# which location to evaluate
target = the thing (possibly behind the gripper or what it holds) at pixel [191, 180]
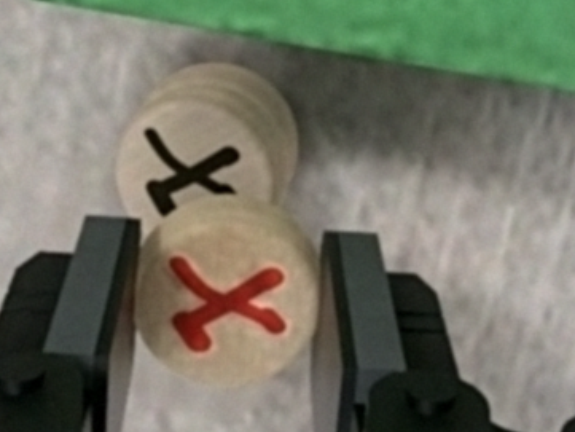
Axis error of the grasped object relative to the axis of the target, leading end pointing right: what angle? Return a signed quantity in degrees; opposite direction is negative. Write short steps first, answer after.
Leading end at [228, 273]
10 mm back along its center line: [227, 308]
If it were straight, that would be at [205, 302]
The difference has a component of 20.3 px right
At about 7.72 px/mm, that's 20.3 / 7.72 = 2.6 mm
Its tail end leans asin(2.6 / 10) = 15° that way, so its leading end points left
So: -15
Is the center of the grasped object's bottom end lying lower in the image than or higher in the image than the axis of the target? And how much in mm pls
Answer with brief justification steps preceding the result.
Leading end at [228, 273], target at [191, 180]
Gap along the axis ≈ 13.8 mm
Pushed straight on, it lands at [257, 237]
Its miss has a component of 53.0 px down in the image
Scale that way ≈ 6.74 px/mm
Offset = 53.0 / 6.74 = 7.9 mm
So: lower, 7.9 mm
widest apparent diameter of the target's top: 166 px
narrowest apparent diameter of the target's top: 150 px
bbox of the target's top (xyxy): [113, 100, 271, 258]
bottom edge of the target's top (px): [194, 259]
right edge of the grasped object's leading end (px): [318, 268]
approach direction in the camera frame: [0.18, -0.26, 0.95]
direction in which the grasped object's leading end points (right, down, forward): [-0.09, -0.33, 0.94]
